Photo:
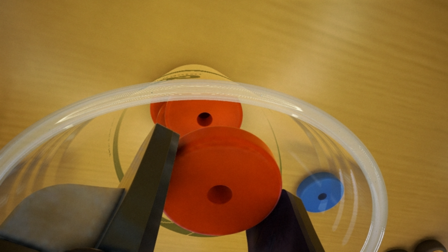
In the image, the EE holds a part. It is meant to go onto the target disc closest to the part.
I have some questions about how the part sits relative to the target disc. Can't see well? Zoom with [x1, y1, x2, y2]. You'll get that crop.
[100, 2, 350, 252]
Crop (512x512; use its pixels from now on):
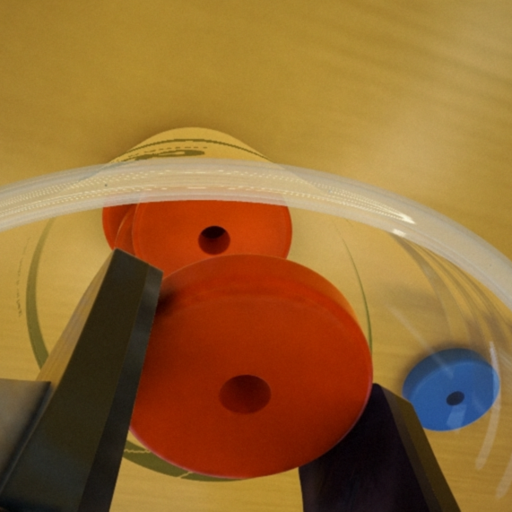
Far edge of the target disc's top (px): (223, 307)
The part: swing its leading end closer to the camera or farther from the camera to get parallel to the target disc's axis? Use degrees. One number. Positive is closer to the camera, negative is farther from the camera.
0
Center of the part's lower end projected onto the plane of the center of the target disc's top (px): (224, 240)
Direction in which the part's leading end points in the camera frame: [-0.06, -0.47, 0.88]
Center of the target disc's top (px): (214, 241)
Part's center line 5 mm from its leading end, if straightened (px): (246, 375)
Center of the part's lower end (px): (242, 354)
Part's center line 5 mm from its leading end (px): (244, 375)
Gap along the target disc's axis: 42.0 mm
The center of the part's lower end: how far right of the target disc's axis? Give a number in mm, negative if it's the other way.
2.5
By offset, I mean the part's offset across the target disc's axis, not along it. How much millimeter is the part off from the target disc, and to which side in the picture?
2.5 mm to the right
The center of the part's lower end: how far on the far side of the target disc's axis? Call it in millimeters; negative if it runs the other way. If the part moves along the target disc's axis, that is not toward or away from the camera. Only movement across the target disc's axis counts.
0.2
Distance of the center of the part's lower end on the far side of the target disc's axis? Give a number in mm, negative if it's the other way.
0.2
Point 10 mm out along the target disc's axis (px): (216, 261)
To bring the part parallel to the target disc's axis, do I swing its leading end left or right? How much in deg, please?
4° left
